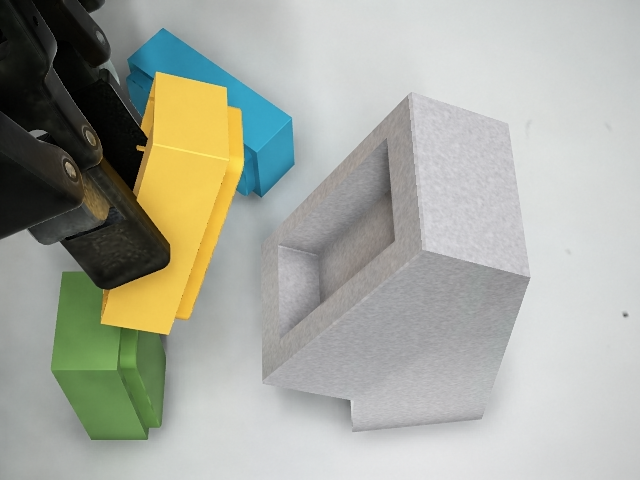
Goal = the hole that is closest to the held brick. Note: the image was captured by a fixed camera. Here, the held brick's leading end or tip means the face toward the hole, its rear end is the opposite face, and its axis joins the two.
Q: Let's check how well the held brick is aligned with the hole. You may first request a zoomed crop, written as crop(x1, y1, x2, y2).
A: crop(10, 70, 400, 460)
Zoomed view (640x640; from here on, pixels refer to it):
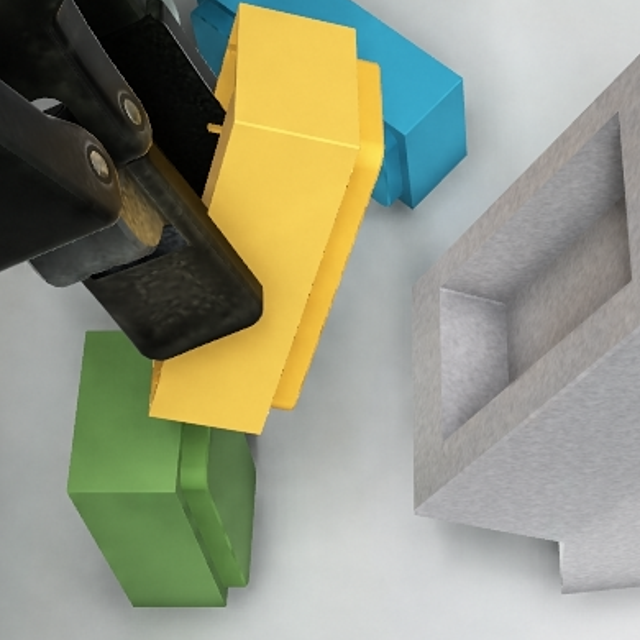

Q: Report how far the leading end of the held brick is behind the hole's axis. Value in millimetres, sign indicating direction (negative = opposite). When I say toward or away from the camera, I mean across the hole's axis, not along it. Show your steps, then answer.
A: Leading end at (334, 242), hole at (526, 284)
Gap along the axis ≈ 34.6 mm
Pushed straight in, it lands at (516, 287)
Its miss has a component of 9.1 px away from the viewer
Scale that way ≈ 2.54 px/mm
Offset = 9.1 / 2.54 = 3.6 mm
Answer: 3.6

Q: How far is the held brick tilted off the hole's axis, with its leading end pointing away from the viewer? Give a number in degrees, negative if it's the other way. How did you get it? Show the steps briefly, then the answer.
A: Leading end at (334, 242)
20 mm back along its center line: (215, 218)
If it were straight, that would be at (221, 213)
The difference has a component of 6.2 px away from the viewer
At about 1.79 px/mm, that's 6.2 / 1.79 = 3.5 mm
Its rear end leans asin(3.5 / 20) = 10° that way, so its leading end points toward the viewer
Answer: -10

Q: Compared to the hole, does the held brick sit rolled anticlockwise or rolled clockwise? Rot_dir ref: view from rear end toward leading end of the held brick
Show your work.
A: Across its leading end, its midline runs from (291, 364) to (382, 104)
Matched to the hole, that would run from (293, 325) to (382, 145)
So it's rolled about 17° anticlockwise
Answer: anticlockwise

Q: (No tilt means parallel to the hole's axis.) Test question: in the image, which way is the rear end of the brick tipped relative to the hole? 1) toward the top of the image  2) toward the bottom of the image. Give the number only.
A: 2

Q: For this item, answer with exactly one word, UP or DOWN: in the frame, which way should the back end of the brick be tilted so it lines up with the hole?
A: UP

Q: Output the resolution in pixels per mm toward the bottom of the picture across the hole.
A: 5.8

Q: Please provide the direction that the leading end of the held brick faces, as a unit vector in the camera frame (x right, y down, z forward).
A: [0.95, 0.18, 0.27]

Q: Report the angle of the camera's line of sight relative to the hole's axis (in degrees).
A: 64°

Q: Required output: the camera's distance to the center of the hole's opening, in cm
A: 32.4 cm
